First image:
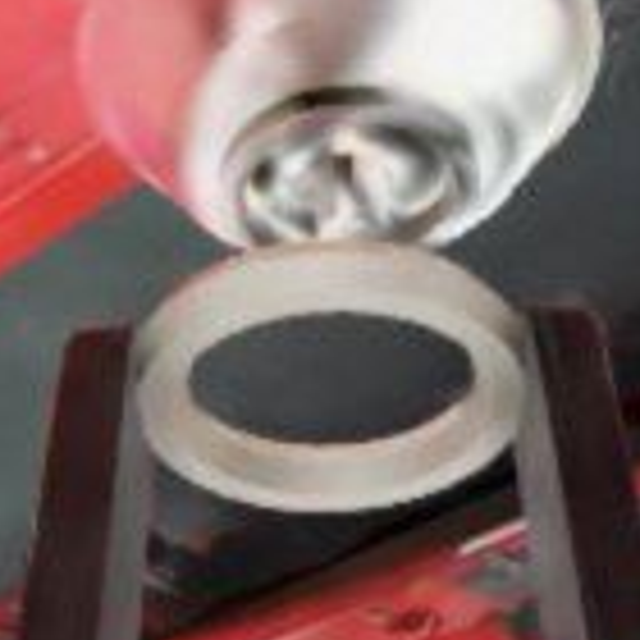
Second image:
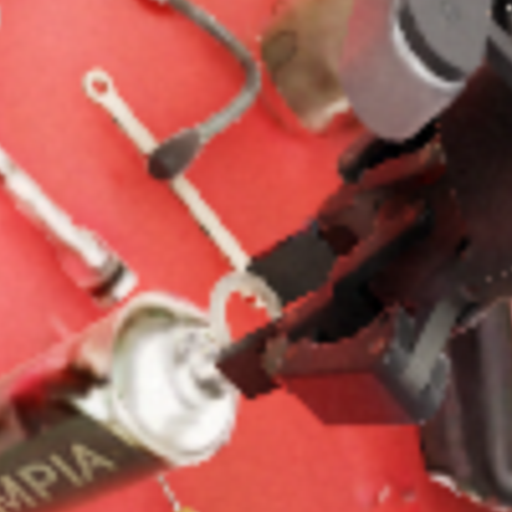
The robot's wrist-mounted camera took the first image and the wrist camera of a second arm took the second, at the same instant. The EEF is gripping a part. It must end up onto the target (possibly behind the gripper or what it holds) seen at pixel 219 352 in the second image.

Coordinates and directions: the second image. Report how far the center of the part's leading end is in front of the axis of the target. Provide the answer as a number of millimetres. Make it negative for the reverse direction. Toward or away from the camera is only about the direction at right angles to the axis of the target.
-2.5
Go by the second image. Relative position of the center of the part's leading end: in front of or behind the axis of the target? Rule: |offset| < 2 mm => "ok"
behind
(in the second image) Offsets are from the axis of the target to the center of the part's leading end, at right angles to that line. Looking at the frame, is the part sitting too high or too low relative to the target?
Too high
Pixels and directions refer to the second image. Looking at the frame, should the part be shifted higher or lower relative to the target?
Lower
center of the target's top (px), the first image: [354, 236]
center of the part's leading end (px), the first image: [330, 360]
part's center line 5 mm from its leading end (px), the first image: [332, 405]
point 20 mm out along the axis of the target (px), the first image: [368, 403]
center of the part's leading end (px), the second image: [245, 330]
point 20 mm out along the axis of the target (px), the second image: [254, 334]
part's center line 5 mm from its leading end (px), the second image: [255, 326]
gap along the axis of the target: 14.6 mm
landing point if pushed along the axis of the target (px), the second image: [220, 344]
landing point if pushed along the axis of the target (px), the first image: [323, 242]
